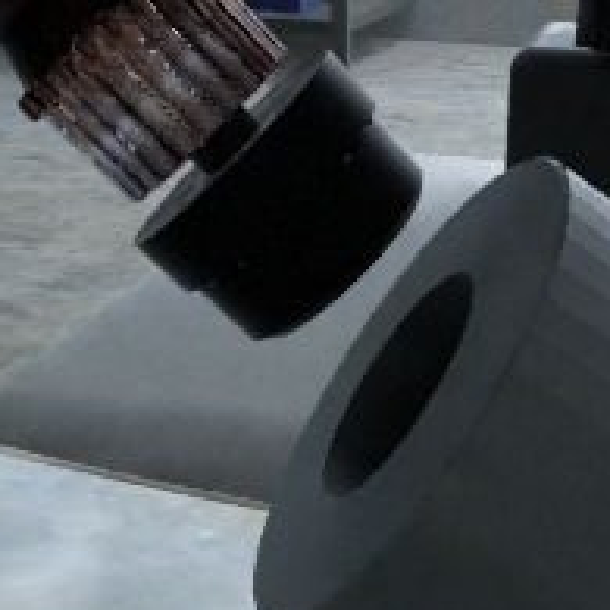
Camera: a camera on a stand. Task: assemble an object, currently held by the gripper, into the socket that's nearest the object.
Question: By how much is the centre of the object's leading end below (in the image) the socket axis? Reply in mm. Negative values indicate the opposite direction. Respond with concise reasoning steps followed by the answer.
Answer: Leading end at [342, 260], socket at [395, 383]
Gap along the axis ≈ 12.4 mm
Pushed straight in, it lands at [434, 320]
Its miss has a component of 74.6 px toward the top of the picture
Scale that way ≈ 8.83 px/mm
Offset = 74.6 / 8.83 = 8.4 mm
So: -8.4

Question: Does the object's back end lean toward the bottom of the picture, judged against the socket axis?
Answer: no

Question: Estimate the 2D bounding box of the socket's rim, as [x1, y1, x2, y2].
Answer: [323, 271, 474, 498]

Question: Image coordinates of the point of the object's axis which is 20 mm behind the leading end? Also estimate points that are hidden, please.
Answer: [208, 124]

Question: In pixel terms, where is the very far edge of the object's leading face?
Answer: [321, 249]

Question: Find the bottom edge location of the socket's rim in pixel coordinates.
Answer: [325, 494]

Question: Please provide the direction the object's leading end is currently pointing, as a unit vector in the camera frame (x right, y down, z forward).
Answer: [0.66, 0.65, 0.39]
